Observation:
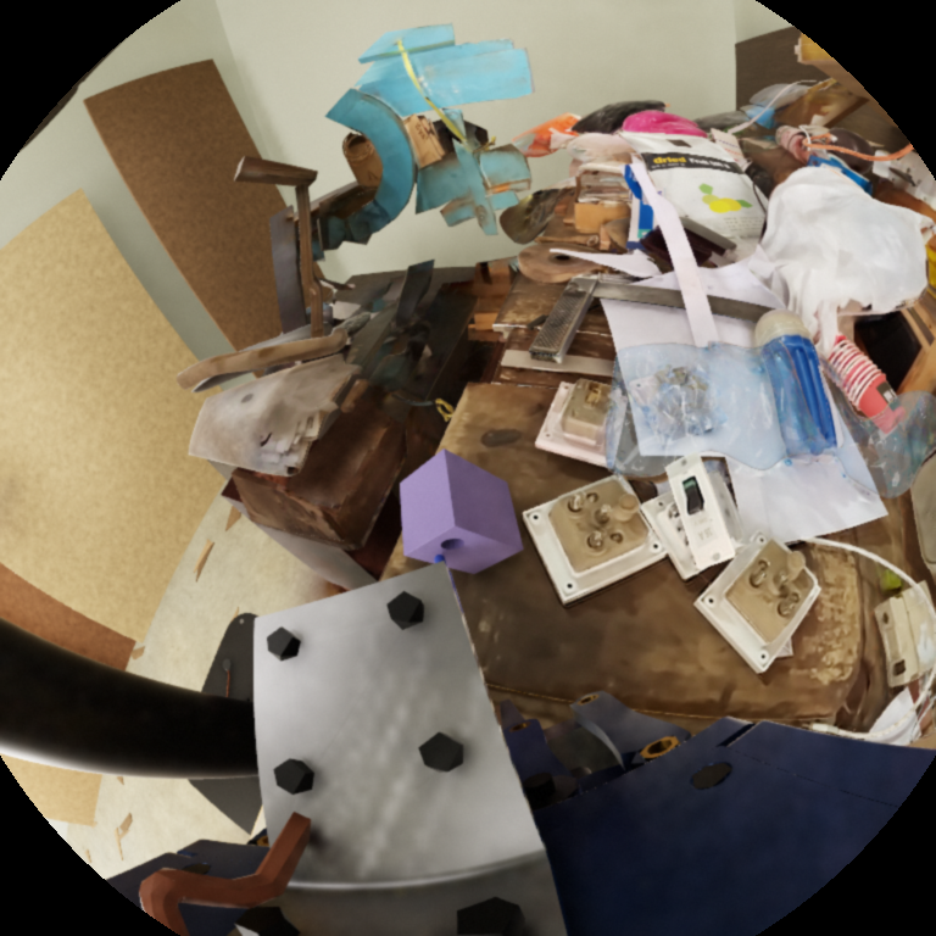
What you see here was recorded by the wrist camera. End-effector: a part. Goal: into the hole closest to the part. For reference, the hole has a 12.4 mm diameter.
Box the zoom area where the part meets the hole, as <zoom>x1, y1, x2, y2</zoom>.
<zoom>360, 490, 490, 620</zoom>
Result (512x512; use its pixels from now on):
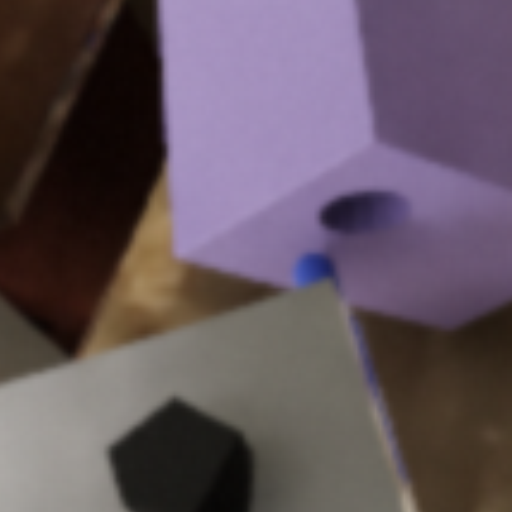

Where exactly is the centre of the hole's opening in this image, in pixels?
[365, 212]

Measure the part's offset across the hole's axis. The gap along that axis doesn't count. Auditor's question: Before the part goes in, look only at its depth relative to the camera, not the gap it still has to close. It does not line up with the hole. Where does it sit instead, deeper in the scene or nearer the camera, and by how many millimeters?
Deeper in the scene, 10.0 mm

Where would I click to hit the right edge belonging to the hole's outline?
[413, 206]

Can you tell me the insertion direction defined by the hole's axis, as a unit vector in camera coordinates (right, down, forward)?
[-0.14, -0.79, 0.60]

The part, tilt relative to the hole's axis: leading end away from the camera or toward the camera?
away

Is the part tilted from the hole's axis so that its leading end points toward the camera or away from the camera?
away

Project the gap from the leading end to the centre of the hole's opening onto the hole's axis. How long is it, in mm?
1.8 mm

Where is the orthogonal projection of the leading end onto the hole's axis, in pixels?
[367, 224]

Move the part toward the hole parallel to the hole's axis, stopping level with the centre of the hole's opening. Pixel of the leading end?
[310, 251]

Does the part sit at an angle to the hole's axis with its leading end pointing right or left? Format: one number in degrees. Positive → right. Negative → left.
-7

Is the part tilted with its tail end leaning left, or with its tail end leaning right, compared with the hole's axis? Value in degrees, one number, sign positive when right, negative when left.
7

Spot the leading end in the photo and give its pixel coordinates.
[311, 262]
